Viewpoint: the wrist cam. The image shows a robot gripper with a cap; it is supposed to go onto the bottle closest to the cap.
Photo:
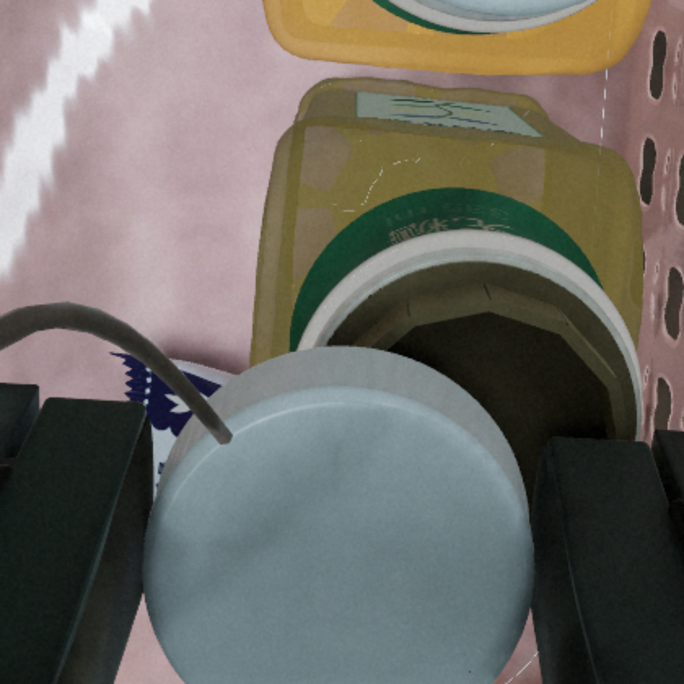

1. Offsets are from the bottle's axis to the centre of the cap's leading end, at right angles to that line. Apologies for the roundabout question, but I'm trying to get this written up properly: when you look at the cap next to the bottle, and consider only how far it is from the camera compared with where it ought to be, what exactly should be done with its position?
Move it closer to the camera
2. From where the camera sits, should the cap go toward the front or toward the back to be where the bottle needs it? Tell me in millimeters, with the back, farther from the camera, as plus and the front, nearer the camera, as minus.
-5 mm
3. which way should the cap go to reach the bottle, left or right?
right
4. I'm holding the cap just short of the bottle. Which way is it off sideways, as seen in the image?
Left.
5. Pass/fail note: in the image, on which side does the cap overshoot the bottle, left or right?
Left
